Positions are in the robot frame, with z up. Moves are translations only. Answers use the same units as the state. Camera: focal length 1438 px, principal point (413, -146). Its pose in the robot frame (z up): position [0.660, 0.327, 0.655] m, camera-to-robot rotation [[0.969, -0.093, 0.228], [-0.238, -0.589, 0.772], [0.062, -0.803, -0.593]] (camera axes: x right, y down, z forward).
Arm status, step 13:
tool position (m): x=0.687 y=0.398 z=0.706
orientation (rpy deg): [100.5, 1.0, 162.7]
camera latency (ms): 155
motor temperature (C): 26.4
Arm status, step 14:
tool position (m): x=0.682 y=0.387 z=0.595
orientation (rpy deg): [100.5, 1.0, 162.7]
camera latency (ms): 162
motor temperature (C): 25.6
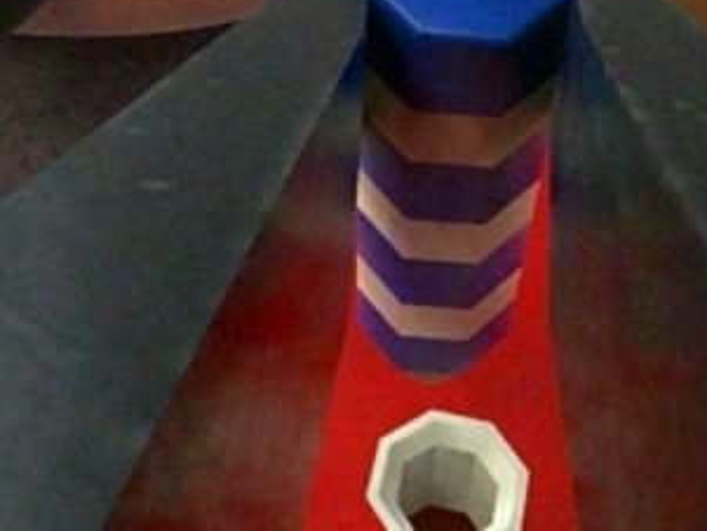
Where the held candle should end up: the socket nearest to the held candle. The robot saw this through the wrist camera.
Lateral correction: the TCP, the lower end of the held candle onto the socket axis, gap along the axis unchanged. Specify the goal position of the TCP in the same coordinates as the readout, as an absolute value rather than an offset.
x=0.684 y=0.382 z=0.595
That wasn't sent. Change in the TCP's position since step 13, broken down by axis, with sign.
x=-0.005 y=-0.011 z=-0.111
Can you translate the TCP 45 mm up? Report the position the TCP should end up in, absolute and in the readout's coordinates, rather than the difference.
x=0.682 y=0.387 z=0.640
